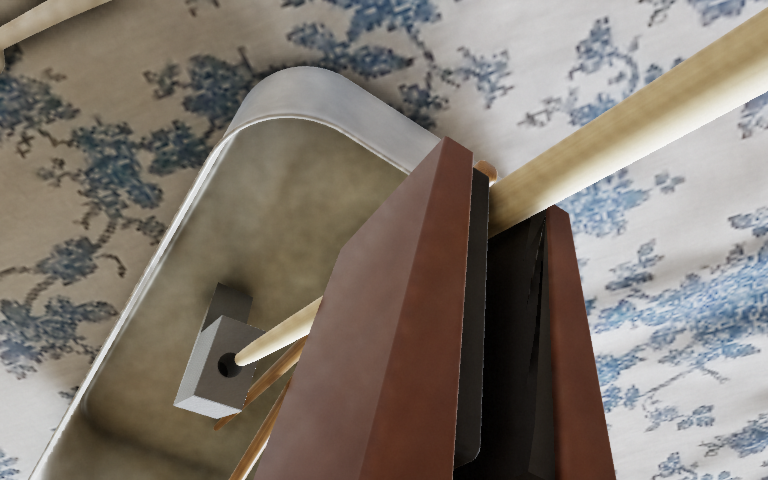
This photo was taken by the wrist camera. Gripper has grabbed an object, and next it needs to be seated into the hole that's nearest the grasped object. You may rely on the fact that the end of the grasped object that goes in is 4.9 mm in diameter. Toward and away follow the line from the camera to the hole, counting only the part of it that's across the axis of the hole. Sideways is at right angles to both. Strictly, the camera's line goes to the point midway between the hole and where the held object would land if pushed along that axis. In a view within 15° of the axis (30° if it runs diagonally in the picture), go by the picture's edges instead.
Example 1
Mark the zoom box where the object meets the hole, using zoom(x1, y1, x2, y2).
zoom(170, 320, 270, 420)
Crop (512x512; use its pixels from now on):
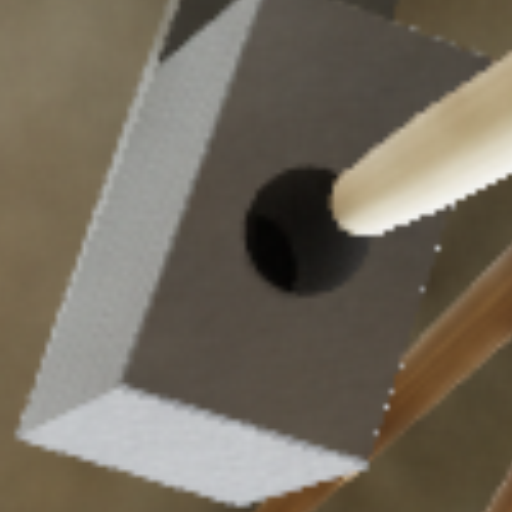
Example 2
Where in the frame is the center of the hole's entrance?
(308, 230)
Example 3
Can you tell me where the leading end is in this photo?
(360, 204)
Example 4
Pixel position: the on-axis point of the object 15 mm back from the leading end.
(437, 158)
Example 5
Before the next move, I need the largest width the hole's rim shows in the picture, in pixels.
130 px
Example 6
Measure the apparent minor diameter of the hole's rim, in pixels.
126 px
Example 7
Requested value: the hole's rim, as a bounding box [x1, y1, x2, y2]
[244, 166, 371, 295]
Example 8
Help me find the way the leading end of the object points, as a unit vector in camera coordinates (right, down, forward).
[-0.47, 0.33, 0.82]
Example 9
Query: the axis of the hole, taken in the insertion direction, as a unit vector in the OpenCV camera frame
[-0.49, 0.32, 0.81]
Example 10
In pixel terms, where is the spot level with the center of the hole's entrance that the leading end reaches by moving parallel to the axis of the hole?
(264, 256)
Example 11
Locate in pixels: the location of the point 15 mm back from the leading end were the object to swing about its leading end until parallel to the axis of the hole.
(442, 158)
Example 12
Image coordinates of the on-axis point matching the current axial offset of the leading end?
(407, 175)
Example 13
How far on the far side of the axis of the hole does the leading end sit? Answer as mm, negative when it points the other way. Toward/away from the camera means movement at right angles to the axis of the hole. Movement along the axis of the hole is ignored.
-3.2
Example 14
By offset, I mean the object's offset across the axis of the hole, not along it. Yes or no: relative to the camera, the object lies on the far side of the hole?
No
